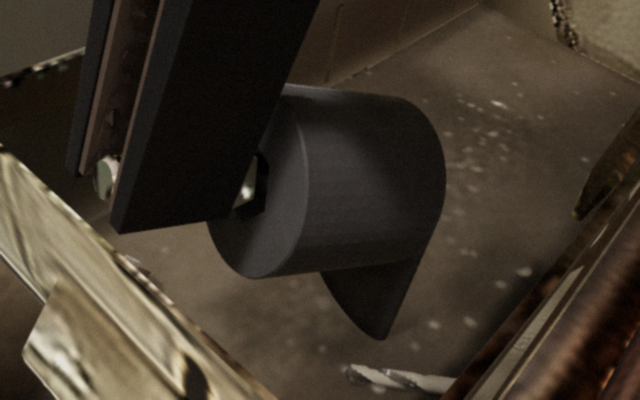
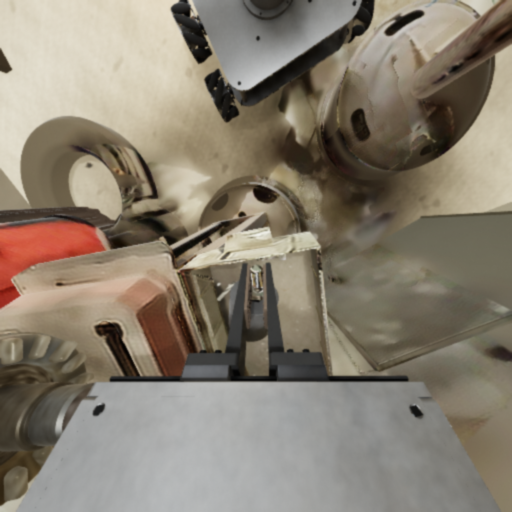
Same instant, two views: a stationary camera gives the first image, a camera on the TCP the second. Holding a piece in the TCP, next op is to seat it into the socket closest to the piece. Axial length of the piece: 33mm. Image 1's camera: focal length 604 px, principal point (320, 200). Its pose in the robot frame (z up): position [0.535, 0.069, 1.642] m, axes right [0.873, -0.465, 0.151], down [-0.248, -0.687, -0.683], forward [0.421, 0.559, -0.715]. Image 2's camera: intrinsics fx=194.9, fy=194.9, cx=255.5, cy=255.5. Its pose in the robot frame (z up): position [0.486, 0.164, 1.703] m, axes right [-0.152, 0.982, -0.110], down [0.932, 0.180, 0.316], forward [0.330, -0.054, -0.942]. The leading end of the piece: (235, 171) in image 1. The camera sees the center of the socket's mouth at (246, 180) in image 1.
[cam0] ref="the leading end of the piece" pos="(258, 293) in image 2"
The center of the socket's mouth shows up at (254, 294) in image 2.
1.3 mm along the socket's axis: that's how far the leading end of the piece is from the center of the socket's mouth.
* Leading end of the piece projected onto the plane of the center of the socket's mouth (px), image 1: (240, 171)
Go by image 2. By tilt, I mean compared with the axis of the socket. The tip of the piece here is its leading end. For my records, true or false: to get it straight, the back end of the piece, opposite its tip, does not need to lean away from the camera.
False
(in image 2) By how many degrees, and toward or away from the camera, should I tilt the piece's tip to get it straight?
3 degrees, toward the camera.
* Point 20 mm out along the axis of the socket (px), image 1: (165, 180)
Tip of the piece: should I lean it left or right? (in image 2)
Left.
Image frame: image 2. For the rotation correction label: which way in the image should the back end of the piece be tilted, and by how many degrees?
Right, 9°
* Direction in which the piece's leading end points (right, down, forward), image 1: [0.67, -0.08, 0.73]
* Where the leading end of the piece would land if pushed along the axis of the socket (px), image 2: (258, 294)
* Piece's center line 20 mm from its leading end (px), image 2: (257, 278)
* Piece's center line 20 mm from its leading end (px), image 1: (162, 176)
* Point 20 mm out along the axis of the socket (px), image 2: (257, 278)
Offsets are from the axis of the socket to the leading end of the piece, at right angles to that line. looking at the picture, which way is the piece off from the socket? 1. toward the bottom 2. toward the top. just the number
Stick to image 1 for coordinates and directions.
2
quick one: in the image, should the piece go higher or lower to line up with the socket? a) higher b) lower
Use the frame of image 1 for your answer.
b
